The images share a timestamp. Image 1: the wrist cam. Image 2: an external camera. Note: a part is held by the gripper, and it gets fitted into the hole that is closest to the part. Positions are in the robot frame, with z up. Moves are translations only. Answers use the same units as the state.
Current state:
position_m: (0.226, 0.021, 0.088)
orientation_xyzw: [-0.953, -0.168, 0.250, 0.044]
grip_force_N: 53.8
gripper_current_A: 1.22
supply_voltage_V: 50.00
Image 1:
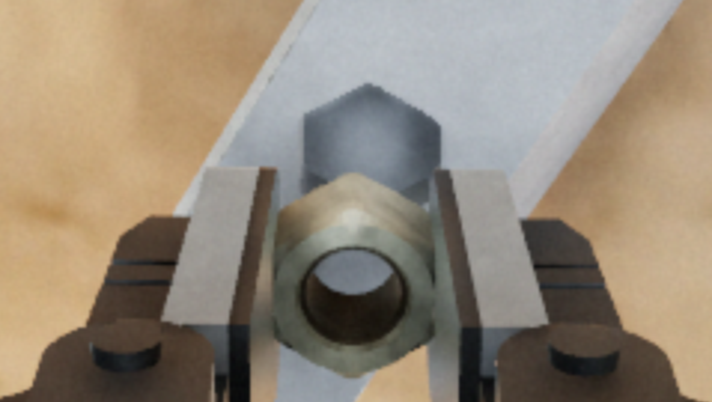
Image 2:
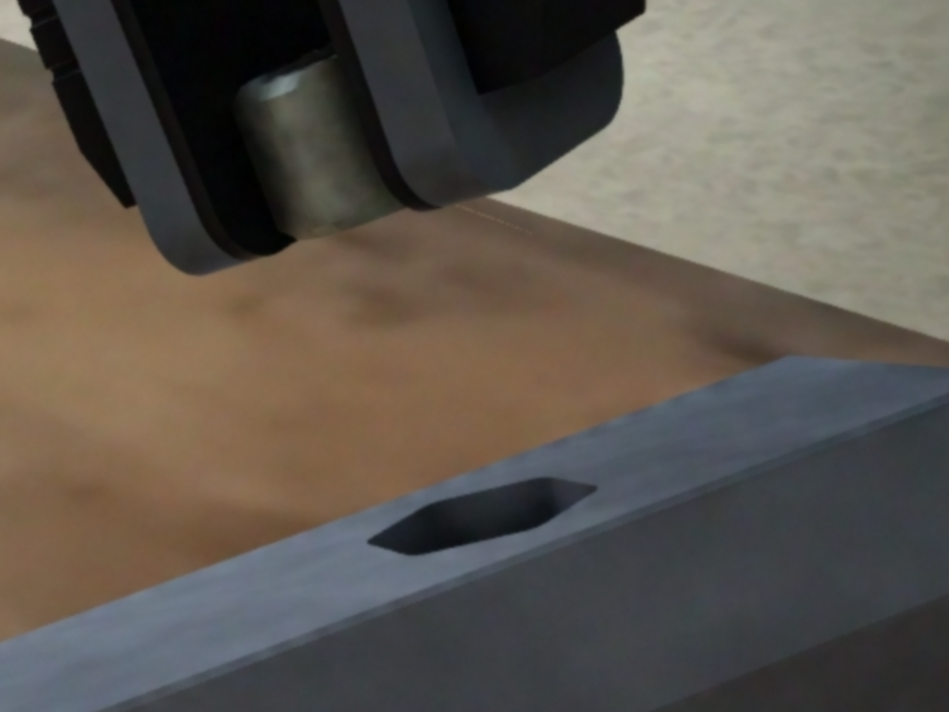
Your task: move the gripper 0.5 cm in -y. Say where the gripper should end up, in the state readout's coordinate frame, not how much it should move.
(0.226, 0.016, 0.088)
